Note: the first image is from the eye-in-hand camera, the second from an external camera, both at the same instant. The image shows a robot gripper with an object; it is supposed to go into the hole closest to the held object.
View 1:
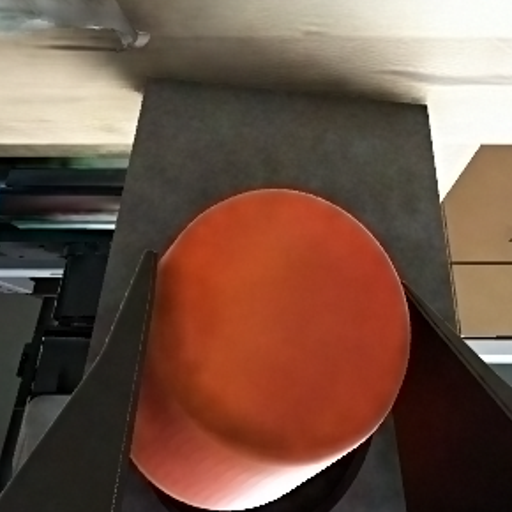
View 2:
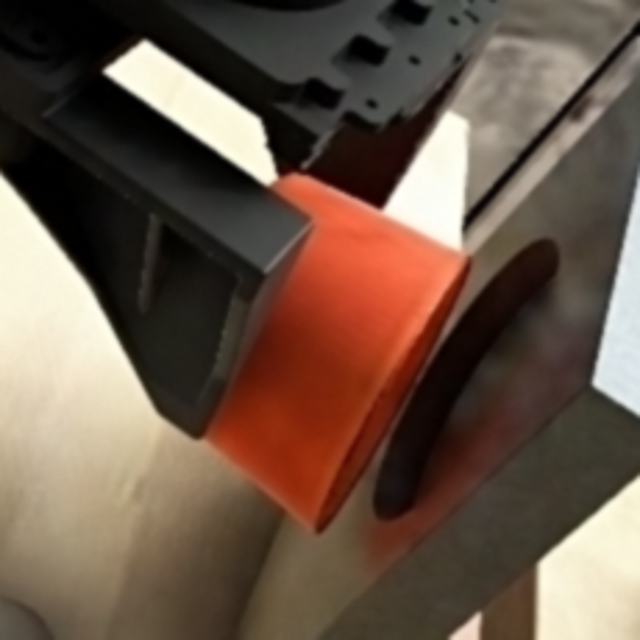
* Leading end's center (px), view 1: x=237, y=352
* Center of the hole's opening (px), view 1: x=261, y=385
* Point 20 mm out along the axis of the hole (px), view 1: x=267, y=385
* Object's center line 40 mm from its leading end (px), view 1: x=275, y=303
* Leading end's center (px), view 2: x=397, y=394
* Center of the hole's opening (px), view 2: x=464, y=375
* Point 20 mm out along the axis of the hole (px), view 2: x=394, y=330
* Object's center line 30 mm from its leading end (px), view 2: x=287, y=332
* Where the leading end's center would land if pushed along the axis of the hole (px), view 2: x=437, y=419
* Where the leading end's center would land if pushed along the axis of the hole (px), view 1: x=236, y=354

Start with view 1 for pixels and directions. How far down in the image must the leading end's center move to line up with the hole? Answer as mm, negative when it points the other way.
8.4

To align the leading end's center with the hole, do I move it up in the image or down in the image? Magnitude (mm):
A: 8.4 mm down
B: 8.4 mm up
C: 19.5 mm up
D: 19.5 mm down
A

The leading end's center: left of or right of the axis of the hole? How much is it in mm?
Left, 8.6 mm

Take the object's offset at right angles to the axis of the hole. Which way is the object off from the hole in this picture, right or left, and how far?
Left, 8.6 mm

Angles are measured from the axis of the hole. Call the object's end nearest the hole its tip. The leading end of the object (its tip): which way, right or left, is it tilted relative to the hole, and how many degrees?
Left, 9°

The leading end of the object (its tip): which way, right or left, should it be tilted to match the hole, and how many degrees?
Right, 9°

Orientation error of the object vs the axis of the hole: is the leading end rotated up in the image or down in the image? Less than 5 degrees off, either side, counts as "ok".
Down

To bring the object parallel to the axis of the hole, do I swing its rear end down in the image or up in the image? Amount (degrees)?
Down, 13 degrees
